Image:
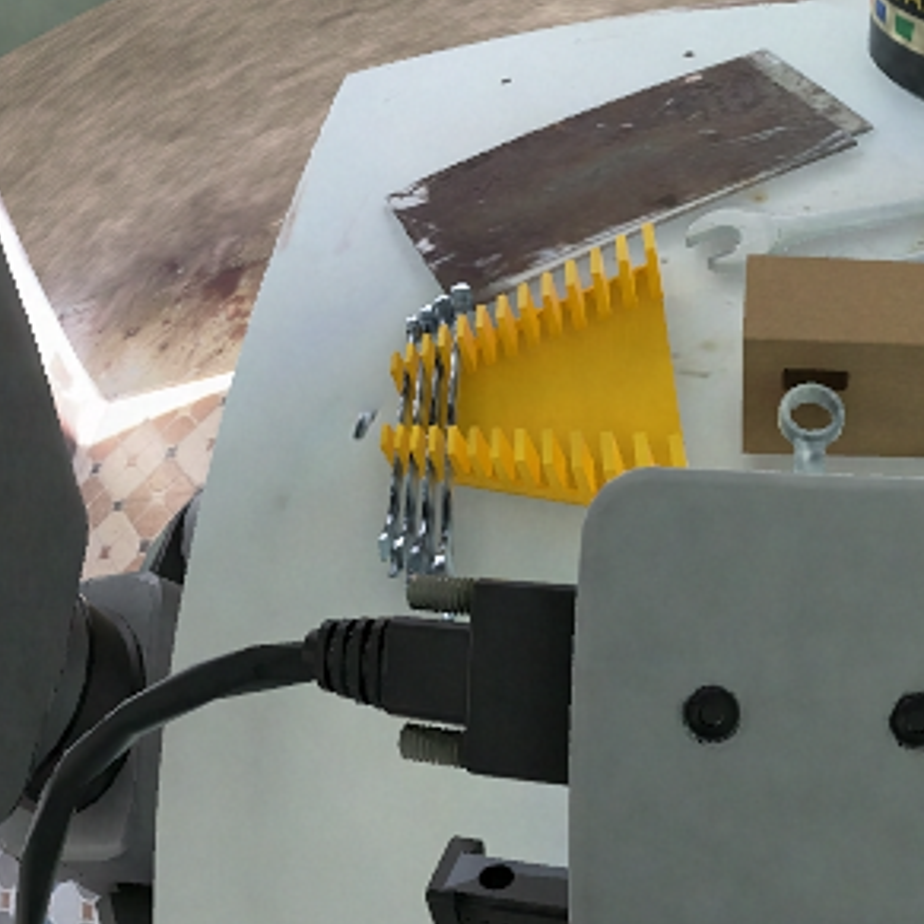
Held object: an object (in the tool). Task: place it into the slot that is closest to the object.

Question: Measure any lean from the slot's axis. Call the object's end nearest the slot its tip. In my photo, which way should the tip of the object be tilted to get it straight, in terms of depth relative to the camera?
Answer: Away from the camera
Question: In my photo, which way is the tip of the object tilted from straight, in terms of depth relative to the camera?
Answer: Toward the camera
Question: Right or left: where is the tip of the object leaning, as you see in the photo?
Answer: right
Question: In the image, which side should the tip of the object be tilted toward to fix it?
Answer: Left
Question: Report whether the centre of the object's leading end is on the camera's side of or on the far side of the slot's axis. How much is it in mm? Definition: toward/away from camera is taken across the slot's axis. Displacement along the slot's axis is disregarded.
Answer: 0.1 mm to the far side
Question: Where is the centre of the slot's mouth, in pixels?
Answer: (814, 380)
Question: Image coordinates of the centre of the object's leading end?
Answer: (812, 388)
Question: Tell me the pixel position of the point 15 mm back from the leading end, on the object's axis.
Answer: (810, 435)
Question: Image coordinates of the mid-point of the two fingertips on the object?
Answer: (798, 705)
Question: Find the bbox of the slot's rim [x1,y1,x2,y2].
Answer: [780, 368, 850, 391]
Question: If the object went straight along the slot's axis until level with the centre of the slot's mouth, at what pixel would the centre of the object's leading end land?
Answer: (812, 380)
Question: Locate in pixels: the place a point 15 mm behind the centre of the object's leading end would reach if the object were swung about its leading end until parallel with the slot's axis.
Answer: (813, 431)
